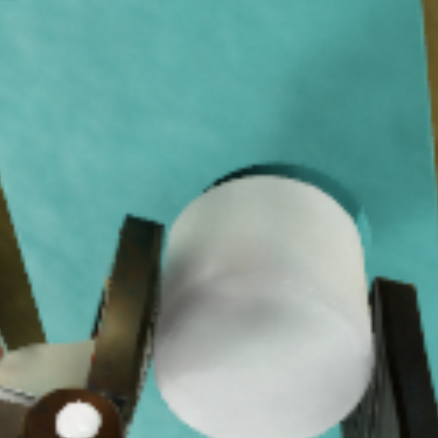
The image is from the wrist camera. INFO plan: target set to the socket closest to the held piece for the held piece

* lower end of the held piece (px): (264, 258)
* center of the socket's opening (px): (276, 242)
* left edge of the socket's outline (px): (182, 241)
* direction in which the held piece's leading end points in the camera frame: [-0.02, -0.39, 0.92]
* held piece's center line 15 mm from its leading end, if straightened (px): (262, 319)
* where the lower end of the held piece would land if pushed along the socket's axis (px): (265, 200)
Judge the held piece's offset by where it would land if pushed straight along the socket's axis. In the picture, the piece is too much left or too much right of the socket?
Too much left
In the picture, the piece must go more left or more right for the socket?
More right
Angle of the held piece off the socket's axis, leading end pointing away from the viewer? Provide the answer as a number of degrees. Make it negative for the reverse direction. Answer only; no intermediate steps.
0
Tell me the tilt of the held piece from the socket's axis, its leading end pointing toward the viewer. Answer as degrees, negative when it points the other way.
0
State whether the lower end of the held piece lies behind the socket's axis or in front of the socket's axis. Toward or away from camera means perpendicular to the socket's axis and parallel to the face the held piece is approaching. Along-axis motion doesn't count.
in front
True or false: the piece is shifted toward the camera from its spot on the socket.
True
